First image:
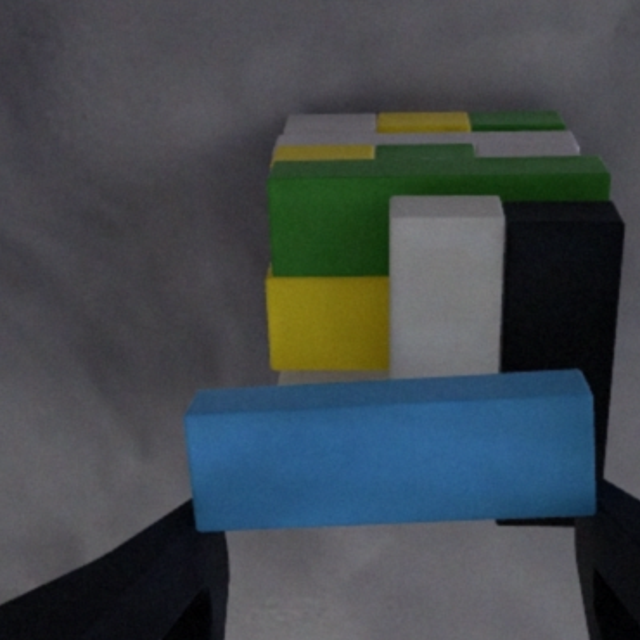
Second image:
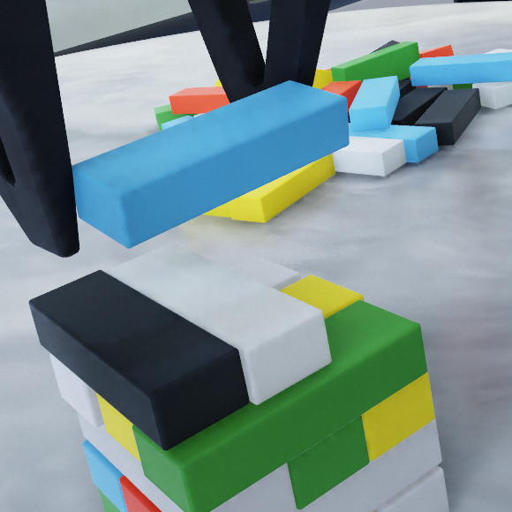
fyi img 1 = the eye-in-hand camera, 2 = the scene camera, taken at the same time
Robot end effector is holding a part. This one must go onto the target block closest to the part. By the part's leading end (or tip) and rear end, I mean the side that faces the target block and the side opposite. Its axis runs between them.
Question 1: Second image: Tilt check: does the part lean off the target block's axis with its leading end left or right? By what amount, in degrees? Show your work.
Leading end at (221, 180)
10 mm back along its center line: (215, 130)
If it were straight, that would be at (210, 128)
The difference has a component of 4.6 px right
At about 5.58 px/mm, that's 4.6 / 5.58 = 0.8 mm
Its rear end leans asin(0.8 / 10) = 5° that way, so its leading end points left
=> Left, 5 degrees

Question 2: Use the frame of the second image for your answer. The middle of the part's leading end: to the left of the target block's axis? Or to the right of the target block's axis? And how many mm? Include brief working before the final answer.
Leading end at (221, 180), target block at (299, 302)
Gap along the axis ≈ 28.7 mm
Pushed straight on, it lands at (250, 319)
Its miss has a component of 51.0 px left
Scale that way ≈ 5.18 px/mm
Offset = 51.0 / 5.18 = 9.8 mm
=> Left, 9.8 mm

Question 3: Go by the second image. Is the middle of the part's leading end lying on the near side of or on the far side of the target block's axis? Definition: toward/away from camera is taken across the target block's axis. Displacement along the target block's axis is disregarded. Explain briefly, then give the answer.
The second image: leading end at (221, 180), target block at (299, 302)
The first image: leading end at (389, 435), target block at (329, 325)
Let g be the gap along the axis, d the offset away from the second image's camera, and s the offset to the right in the second image
s ≈ -9.9 mm
In the second image it looks 24.2 mm out along the axis: 0.89 g + 0.45 d + 0.01 s = 24.2
In the first image it looks 13.5 mm out along the axis: 0.43 g + 0.83 d - 0.34 s = 13.5
Solving: g = 28.6 mm, d = -2.6 mm
=> Near side

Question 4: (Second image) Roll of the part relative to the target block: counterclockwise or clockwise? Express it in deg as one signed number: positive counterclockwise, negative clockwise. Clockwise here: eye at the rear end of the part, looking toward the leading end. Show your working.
Across its leading end, its midline runs from (101, 234) to (321, 135)
Matched to the target block, that would run from (98, 231) to (325, 136)
So it's rolled about 3° counterclockwise
=> 3

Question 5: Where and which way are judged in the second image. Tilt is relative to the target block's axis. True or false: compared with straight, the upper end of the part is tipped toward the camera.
True

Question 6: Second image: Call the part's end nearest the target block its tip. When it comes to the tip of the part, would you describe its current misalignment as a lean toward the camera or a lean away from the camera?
Away
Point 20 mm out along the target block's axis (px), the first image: (320, 386)
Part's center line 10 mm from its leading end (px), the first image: (388, 465)
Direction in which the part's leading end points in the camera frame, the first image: [0.08, -0.25, 0.97]
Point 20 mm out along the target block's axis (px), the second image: (281, 208)
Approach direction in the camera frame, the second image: [0.19, 0.94, 0.27]
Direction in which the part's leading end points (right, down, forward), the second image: [0.10, 0.91, 0.39]
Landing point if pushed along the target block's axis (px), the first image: (391, 341)
